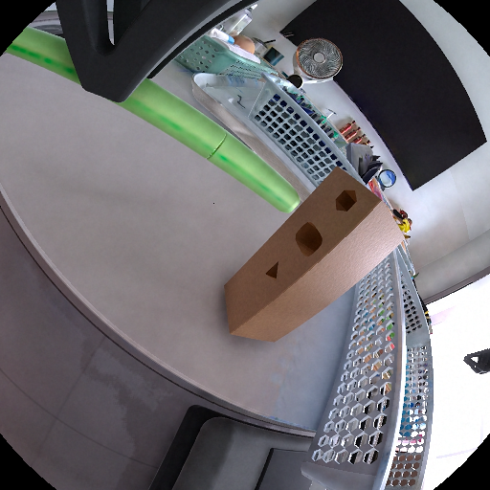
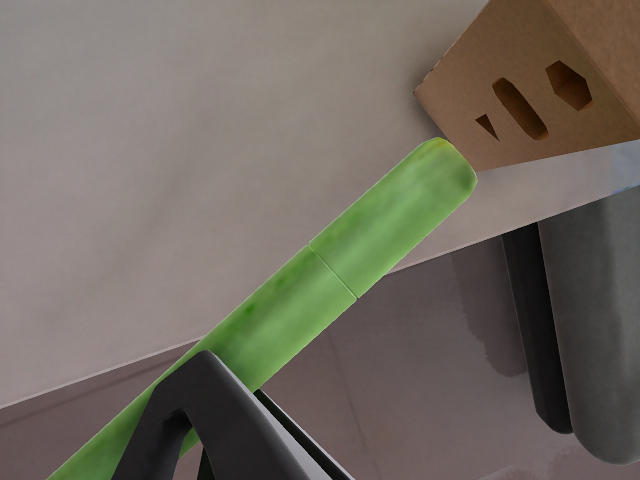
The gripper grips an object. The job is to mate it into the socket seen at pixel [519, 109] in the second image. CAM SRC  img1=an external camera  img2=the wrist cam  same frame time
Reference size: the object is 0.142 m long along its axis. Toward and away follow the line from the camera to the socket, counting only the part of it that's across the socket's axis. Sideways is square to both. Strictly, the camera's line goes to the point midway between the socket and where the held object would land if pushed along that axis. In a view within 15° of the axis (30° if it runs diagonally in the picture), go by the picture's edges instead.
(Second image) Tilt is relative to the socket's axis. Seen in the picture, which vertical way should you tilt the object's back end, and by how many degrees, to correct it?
Up, 3°
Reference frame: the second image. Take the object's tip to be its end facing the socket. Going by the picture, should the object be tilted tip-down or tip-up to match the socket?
tip-down
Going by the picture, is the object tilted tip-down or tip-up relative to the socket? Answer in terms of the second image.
tip-up
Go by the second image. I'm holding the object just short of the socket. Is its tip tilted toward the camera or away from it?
Away from the camera.
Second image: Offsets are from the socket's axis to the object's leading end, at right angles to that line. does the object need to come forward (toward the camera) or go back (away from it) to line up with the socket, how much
back, 9 mm
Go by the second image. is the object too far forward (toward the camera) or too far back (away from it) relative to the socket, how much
too far forward, 9 mm
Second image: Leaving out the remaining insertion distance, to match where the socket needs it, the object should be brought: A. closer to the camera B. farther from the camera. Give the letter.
B
